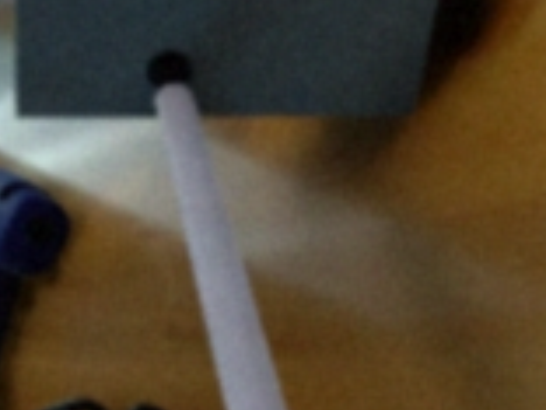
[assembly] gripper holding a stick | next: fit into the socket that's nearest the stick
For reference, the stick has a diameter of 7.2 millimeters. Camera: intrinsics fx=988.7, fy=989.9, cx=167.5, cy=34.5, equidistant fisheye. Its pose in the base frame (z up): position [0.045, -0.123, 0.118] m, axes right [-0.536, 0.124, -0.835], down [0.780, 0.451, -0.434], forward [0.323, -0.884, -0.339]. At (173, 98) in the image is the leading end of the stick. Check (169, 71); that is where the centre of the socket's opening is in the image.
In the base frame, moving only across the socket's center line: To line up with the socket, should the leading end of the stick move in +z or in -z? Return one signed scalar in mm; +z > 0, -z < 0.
3.6
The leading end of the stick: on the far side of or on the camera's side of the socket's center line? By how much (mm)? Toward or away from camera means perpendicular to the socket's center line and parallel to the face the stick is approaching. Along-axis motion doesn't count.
Far side, 5.5 mm
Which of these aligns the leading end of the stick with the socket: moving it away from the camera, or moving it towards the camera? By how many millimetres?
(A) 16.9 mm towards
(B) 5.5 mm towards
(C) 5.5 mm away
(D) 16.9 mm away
B
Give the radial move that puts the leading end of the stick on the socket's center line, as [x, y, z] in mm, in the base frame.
[-4.2, 0.0, 3.6]
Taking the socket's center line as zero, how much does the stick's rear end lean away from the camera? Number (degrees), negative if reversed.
-1
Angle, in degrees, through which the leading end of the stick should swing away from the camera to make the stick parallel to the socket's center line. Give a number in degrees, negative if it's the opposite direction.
-1
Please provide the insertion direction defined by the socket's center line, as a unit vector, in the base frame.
[0.00, -1.00, 0.00]
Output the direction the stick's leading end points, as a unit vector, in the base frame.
[0.01, -1.00, -0.01]
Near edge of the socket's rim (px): (164, 51)
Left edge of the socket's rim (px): (146, 77)
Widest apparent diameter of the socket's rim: 46 px
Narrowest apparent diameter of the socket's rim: 40 px
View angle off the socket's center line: 30°
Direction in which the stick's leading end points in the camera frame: [-0.13, -0.44, 0.89]
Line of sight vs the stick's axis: 31°
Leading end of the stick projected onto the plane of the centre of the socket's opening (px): (172, 96)
